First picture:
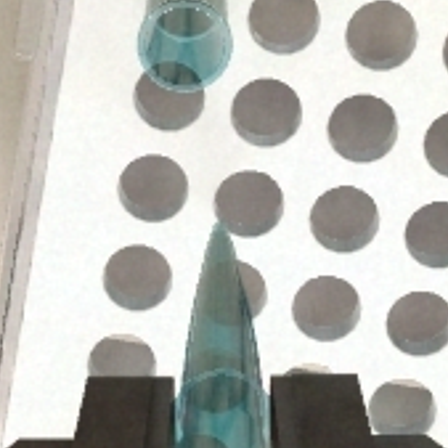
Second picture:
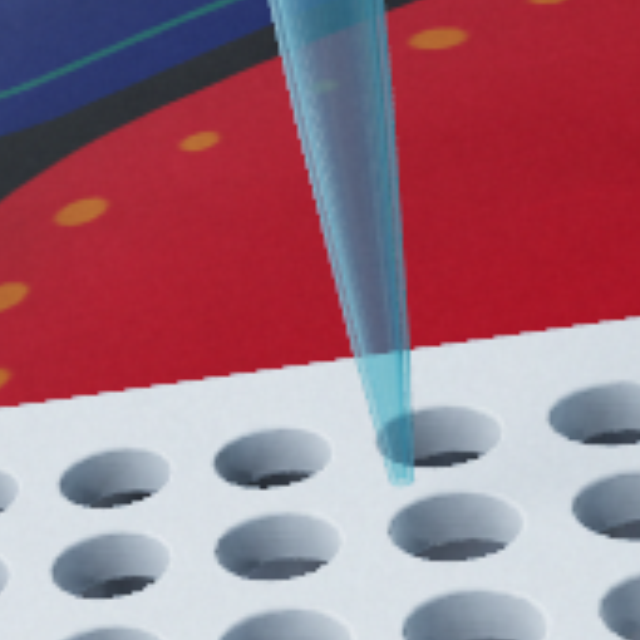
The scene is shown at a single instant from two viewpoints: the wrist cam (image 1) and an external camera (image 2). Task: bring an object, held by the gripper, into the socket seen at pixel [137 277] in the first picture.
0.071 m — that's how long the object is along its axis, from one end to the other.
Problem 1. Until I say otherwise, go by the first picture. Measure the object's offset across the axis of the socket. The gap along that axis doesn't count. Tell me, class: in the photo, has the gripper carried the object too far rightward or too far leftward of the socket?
It has carried it too far rightward.

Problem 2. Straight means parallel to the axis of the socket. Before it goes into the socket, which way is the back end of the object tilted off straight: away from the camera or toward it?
The back end is tilted 3° toward the camera.

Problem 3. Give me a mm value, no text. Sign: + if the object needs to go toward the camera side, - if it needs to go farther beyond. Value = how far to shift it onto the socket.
-6.7

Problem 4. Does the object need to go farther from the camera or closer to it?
Farther from the camera, by 6.7 mm.

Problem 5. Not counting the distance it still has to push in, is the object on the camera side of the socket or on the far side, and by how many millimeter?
On the camera side, 6.7 mm.
